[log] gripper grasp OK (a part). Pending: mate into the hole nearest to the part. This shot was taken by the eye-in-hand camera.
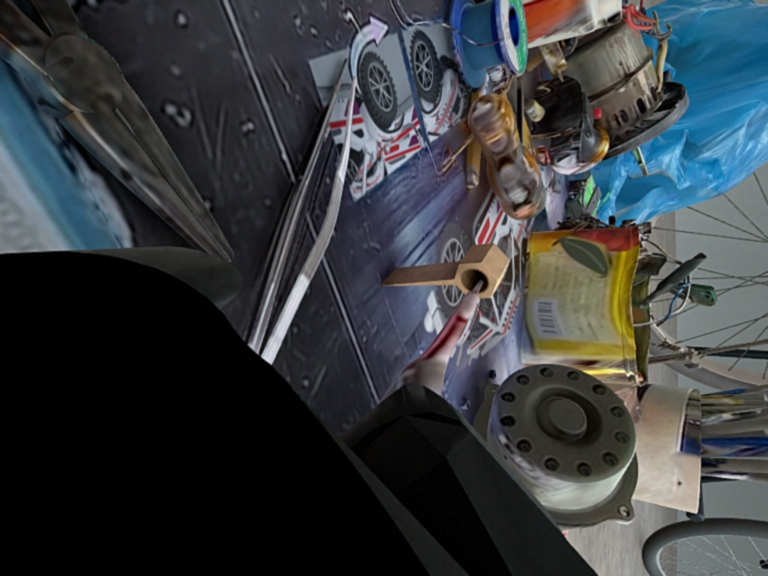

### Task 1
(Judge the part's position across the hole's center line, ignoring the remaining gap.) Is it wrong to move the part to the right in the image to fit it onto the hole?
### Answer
Yes
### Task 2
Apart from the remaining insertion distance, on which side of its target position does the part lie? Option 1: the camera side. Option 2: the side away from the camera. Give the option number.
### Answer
1
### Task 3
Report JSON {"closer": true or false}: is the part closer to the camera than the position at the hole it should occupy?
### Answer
{"closer": true}
